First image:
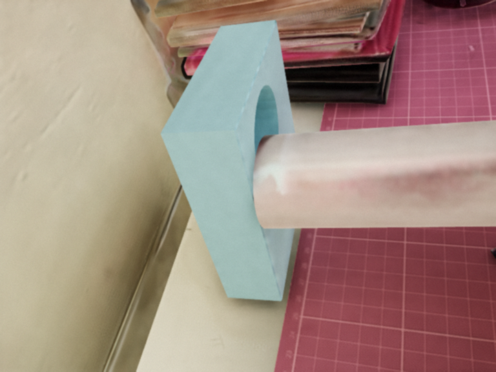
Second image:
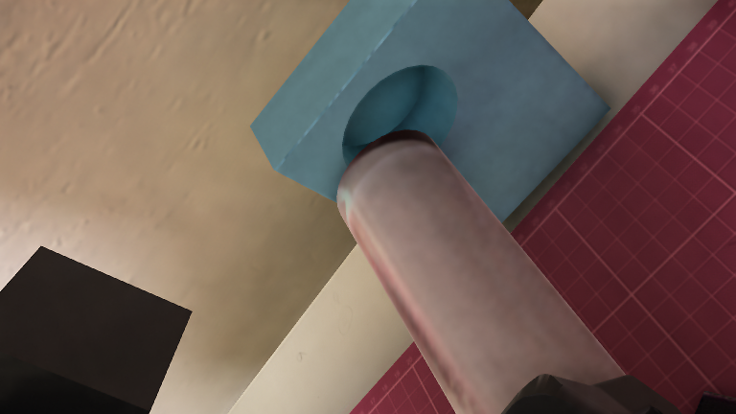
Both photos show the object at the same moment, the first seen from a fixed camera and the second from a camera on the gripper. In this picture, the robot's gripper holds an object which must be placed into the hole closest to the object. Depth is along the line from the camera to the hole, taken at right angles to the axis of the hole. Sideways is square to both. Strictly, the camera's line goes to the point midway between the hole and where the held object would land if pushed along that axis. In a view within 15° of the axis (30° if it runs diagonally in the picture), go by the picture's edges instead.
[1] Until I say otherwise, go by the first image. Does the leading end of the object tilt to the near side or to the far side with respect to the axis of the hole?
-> Far side

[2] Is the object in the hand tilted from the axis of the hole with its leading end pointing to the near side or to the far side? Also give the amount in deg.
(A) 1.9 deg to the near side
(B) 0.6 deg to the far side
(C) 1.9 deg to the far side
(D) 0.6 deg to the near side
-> C

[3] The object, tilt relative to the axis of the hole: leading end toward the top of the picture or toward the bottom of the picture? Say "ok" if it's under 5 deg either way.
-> ok

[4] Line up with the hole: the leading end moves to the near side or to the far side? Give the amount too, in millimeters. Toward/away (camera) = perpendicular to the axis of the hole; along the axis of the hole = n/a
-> Far side, 7.1 mm

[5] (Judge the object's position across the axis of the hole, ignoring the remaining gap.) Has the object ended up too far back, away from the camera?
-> No

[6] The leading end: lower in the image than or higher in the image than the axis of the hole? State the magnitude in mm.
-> Lower, 21.0 mm

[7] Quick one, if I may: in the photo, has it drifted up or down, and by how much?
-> Down, 21.0 mm

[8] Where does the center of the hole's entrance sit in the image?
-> (267, 134)

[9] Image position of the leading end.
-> (267, 181)

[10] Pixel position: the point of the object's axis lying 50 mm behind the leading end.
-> (384, 176)

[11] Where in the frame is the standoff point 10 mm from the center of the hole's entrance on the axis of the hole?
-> (289, 133)

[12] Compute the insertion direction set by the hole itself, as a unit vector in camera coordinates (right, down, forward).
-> [-0.96, 0.01, 0.29]

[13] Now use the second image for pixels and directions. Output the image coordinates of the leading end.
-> (388, 180)

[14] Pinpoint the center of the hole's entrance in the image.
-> (400, 126)

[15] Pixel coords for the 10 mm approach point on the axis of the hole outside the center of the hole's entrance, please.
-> (413, 141)

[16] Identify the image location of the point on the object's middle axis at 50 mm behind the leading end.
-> (449, 268)

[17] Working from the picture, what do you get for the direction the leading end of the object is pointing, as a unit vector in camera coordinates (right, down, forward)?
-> [-0.36, -0.58, 0.73]

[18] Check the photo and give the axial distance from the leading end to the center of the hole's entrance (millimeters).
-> 1.0 mm

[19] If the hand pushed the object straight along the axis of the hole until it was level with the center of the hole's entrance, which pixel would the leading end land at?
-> (387, 179)

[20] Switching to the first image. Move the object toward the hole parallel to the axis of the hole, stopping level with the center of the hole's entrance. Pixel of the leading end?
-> (264, 181)

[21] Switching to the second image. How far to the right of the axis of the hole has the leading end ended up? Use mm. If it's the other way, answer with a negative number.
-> -15.4

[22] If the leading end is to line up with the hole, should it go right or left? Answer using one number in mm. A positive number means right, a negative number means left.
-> 15.4
